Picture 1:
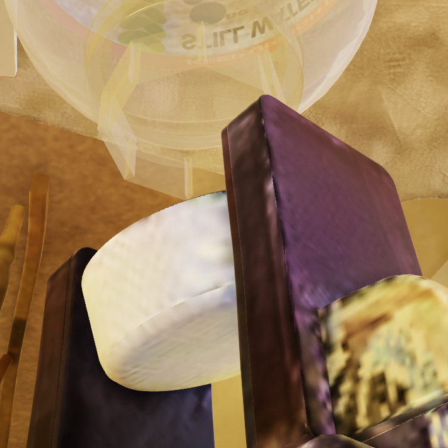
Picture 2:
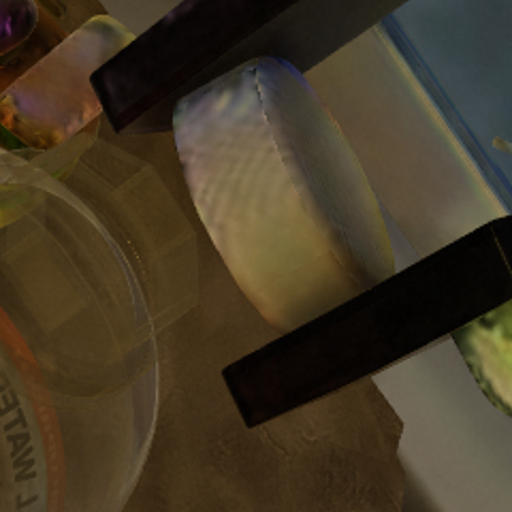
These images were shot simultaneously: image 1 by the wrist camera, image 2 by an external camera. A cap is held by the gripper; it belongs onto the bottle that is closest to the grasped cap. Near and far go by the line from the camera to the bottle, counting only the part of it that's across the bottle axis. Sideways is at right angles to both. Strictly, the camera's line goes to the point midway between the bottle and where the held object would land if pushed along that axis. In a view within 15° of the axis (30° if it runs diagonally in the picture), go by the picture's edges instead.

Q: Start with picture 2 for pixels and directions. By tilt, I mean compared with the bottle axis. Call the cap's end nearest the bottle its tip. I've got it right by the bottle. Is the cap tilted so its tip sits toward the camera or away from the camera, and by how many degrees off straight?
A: Tip toward the camera, 20°
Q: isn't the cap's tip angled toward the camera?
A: yes
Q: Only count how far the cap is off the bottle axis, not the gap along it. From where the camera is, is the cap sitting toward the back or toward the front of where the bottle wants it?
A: back
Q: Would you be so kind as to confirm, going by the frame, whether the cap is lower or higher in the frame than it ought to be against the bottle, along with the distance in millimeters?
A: Lower, 6.7 mm
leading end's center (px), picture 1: (204, 253)
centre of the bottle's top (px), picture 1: (195, 134)
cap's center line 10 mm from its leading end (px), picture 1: (230, 335)
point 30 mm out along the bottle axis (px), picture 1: (201, 352)
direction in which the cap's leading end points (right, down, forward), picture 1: [-0.28, -0.76, 0.59]
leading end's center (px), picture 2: (247, 221)
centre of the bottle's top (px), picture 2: (120, 232)
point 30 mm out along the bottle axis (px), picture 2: (312, 93)
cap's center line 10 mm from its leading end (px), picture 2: (328, 178)
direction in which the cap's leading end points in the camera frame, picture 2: [-0.86, 0.38, 0.34]
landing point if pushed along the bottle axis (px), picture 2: (175, 270)
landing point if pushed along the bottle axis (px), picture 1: (201, 179)
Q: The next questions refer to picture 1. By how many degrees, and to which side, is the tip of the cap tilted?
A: 15° to the left
